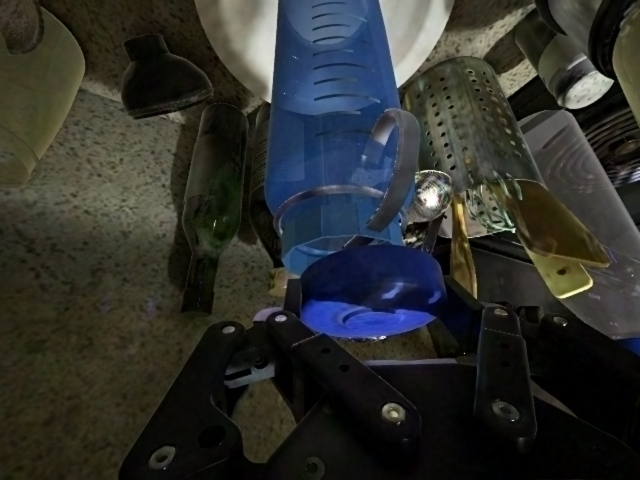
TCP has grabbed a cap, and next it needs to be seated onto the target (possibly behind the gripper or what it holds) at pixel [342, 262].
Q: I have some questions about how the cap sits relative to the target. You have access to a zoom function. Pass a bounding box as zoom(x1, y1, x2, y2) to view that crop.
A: zoom(220, 150, 520, 450)
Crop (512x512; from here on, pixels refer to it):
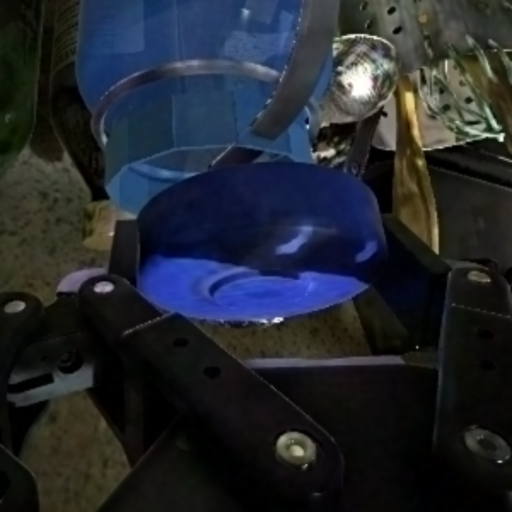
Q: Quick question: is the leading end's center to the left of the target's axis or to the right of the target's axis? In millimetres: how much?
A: 13.4 mm right
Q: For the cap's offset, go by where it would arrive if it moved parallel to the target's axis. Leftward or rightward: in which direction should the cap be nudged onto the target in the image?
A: Leftward
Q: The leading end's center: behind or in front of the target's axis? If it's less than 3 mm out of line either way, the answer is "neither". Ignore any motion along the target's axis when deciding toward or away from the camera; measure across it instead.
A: neither
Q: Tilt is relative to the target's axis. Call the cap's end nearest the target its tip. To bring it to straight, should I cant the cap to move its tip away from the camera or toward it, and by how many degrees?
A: Tip toward the camera, 9°
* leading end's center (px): [254, 222]
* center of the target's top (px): [208, 191]
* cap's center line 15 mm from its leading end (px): [260, 268]
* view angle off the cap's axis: 63°
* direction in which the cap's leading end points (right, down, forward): [-0.03, -0.82, 0.57]
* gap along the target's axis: 11.6 mm
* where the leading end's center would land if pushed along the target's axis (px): [250, 187]
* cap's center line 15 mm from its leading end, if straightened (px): [259, 270]
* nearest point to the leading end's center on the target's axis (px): [211, 226]
